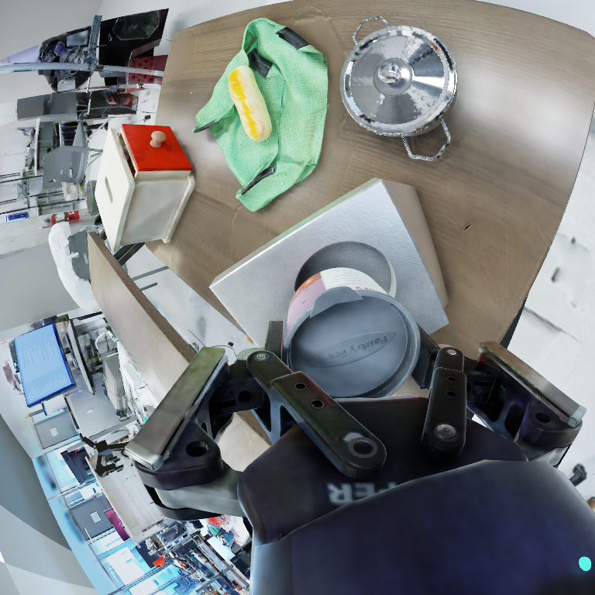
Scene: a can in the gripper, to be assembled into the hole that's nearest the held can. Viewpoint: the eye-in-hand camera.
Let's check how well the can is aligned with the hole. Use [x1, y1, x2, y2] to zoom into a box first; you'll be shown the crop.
[210, 180, 430, 400]
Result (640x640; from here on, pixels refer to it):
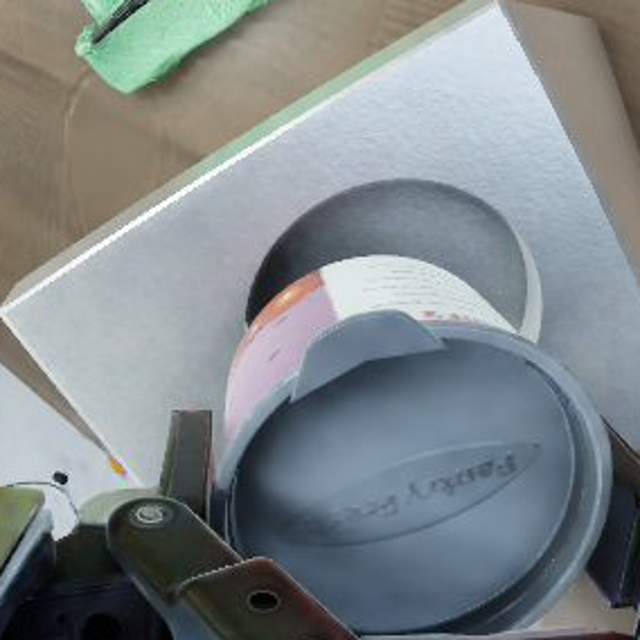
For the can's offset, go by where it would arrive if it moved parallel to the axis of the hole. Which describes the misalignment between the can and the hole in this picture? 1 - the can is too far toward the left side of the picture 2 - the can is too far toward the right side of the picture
1
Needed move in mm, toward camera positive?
10 mm
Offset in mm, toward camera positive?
-10 mm
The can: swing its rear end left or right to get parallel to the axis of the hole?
left
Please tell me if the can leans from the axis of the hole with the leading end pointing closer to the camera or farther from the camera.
farther
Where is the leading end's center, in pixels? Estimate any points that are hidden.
(371, 394)
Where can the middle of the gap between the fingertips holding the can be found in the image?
(384, 441)
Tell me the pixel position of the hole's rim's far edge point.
(430, 450)
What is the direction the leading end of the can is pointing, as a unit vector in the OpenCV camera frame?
[-0.03, -0.35, 0.94]
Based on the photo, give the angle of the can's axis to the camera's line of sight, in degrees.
25.3°
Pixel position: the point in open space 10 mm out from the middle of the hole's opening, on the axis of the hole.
(403, 346)
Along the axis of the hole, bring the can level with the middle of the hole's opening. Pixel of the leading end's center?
(367, 377)
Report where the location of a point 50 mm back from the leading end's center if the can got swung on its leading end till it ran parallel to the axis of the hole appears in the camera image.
(405, 539)
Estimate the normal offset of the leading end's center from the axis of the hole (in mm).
13 mm
